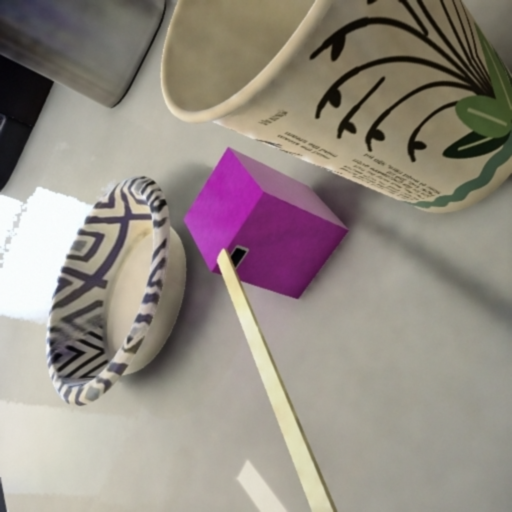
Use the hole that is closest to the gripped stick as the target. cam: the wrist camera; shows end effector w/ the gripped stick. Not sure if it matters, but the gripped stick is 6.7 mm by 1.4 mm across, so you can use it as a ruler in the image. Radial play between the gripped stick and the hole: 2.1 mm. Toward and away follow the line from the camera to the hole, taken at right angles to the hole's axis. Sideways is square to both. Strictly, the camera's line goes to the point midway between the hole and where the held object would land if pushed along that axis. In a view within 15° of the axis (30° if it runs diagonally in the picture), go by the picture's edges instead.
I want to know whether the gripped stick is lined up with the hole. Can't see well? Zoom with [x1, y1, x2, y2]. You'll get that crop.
[140, 200, 240, 300]
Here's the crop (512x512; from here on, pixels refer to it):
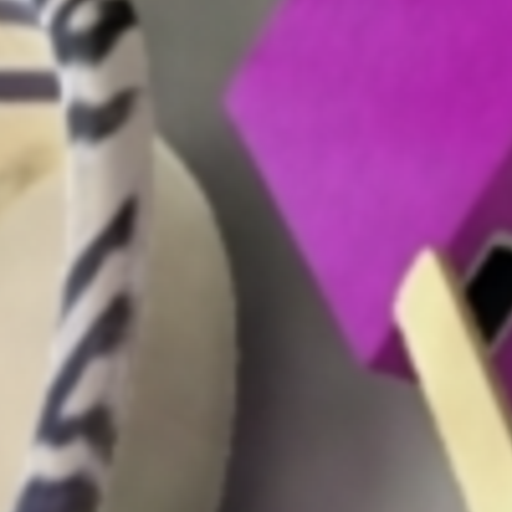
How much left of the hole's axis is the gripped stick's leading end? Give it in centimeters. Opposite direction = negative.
0.4
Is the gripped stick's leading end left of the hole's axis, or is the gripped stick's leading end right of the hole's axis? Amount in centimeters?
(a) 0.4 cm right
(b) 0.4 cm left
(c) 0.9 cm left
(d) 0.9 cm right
b
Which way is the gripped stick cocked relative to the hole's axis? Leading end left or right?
right
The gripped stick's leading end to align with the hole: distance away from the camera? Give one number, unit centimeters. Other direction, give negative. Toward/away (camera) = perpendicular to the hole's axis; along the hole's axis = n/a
0.9
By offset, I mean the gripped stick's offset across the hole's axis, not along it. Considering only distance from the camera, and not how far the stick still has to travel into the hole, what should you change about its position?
Move it farther from the camera
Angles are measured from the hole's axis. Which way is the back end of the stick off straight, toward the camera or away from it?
Toward the camera, by 7°.
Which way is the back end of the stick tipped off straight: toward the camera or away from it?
The back end is tipped toward the camera.
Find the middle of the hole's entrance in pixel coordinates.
(487, 303)
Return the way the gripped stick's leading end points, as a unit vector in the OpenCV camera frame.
[-0.25, -0.51, 0.82]
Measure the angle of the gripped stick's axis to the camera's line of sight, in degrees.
33 deg
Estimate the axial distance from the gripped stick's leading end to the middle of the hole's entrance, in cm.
0.3 cm
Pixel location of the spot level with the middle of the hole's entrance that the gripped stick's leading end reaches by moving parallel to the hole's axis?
(405, 253)
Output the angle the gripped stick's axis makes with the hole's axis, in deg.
9 deg
